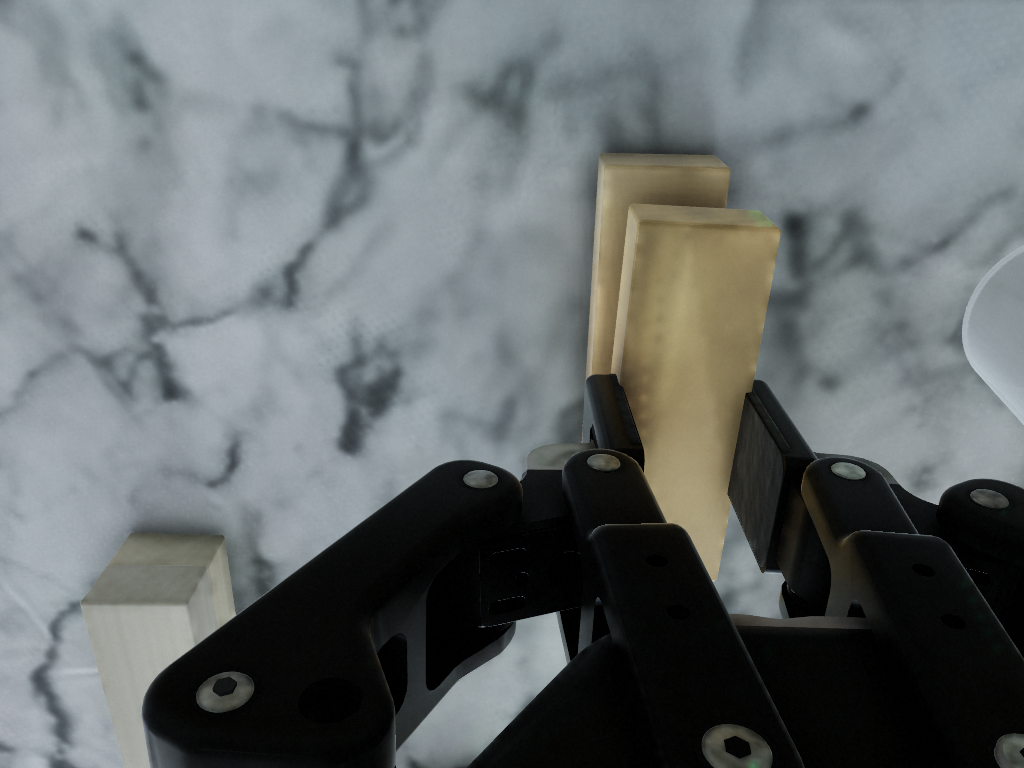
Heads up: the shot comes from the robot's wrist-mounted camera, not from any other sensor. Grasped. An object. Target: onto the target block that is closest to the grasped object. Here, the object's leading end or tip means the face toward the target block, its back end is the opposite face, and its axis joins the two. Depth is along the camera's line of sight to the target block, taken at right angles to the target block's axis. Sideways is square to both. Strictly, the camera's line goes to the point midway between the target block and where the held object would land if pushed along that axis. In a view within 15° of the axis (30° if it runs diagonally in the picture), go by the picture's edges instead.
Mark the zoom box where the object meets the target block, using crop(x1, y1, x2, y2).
crop(340, 80, 920, 660)
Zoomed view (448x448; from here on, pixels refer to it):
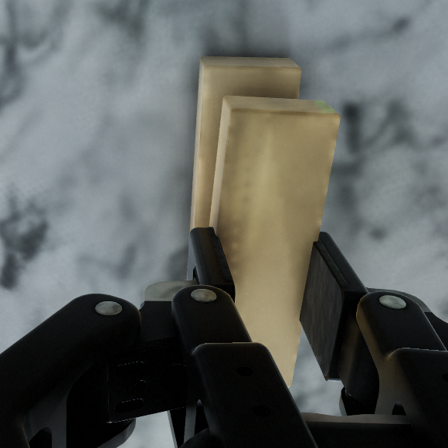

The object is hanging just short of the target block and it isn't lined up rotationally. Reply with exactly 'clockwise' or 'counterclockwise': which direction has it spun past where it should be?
clockwise

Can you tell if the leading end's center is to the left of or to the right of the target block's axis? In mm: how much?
0.2 mm right

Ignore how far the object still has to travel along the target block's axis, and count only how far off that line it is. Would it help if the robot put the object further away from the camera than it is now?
No

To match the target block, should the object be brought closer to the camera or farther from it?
Closer

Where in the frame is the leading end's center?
(254, 237)

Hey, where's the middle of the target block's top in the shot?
(241, 203)

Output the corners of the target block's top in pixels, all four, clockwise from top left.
(204, 64), (304, 67), (272, 320), (187, 318)

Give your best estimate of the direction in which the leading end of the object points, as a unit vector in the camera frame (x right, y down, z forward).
[0.01, -0.41, 0.91]

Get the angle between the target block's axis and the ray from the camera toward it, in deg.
24

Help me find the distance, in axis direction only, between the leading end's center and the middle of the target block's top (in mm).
11.0

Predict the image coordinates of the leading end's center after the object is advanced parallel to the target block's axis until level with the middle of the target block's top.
(248, 220)

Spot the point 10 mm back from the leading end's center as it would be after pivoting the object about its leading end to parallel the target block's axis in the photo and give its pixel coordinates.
(260, 254)
